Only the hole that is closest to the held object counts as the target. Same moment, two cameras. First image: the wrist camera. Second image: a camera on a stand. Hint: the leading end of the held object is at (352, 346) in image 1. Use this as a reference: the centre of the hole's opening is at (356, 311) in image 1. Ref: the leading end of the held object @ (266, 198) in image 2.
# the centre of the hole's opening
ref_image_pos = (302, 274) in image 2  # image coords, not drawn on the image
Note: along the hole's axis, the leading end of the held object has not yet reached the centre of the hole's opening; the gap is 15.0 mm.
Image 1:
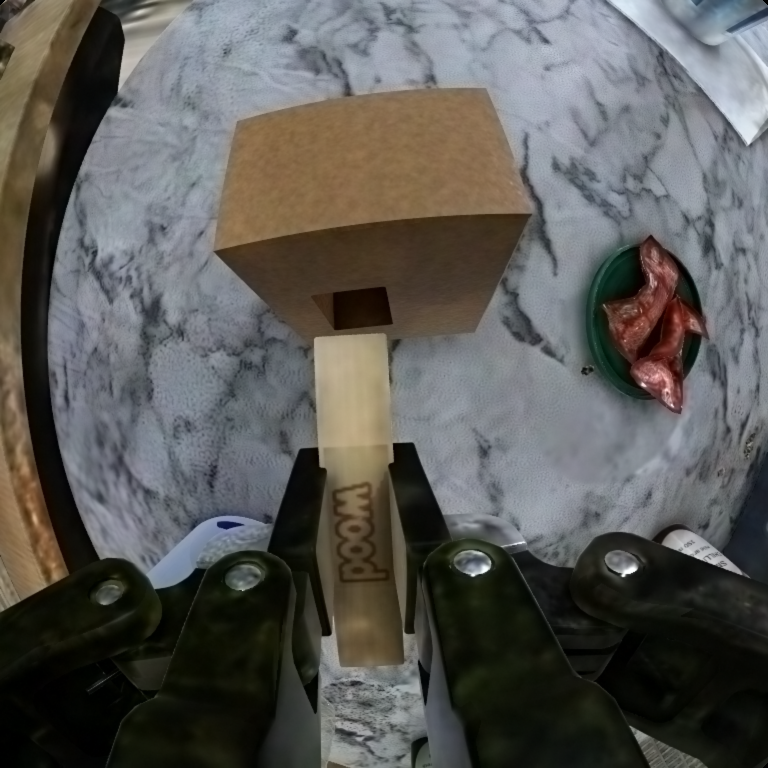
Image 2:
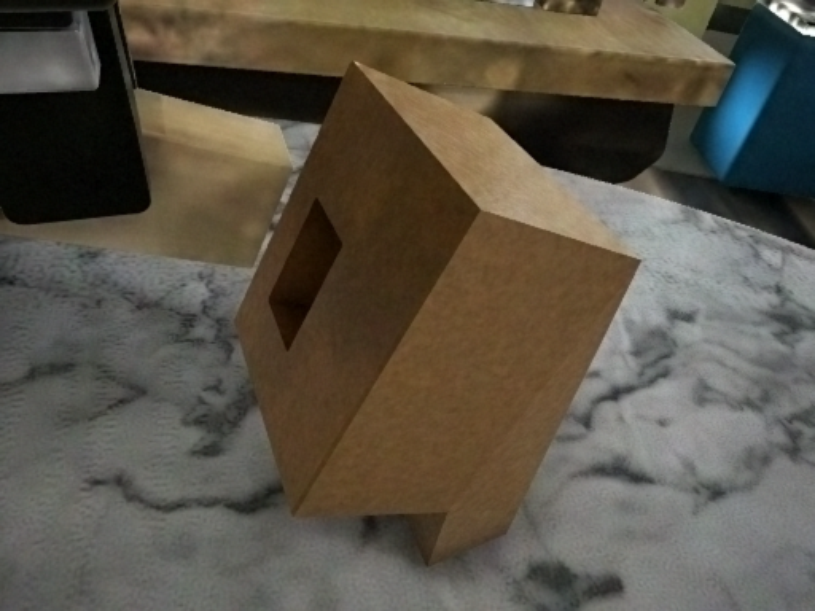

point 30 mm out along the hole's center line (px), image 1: (363, 416)
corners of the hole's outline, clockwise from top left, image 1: (310, 295), (385, 286), (393, 324), (334, 330)
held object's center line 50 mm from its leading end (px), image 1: (365, 556)
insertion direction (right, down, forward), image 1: [-0.08, -0.98, 0.17]
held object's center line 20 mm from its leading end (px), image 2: (160, 177)
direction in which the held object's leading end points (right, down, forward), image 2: [0.85, 0.11, 0.52]
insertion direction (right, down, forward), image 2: [0.81, 0.15, 0.57]
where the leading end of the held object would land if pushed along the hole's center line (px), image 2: (332, 215)
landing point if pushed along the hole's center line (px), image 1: (349, 288)
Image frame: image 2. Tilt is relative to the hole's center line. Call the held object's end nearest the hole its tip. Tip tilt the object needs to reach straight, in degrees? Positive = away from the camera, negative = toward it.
+3°
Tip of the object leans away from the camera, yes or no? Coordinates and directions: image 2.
No
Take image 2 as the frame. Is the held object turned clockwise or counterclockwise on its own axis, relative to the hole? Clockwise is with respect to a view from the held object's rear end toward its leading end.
clockwise
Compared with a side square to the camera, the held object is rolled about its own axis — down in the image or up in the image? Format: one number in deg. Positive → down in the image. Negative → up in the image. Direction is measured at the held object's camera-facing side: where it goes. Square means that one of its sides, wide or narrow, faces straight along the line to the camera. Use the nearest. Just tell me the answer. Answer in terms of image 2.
33
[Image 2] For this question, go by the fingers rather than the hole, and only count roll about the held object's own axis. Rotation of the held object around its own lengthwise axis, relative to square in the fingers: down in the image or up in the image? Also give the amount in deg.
up, 2°
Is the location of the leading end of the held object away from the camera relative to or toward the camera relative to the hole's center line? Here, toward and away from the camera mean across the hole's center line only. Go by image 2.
toward
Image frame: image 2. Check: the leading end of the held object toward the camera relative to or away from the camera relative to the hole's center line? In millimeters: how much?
toward, 8.5 mm
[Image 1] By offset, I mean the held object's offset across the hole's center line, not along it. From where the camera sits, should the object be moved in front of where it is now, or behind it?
behind
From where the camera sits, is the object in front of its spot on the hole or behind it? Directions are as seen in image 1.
in front
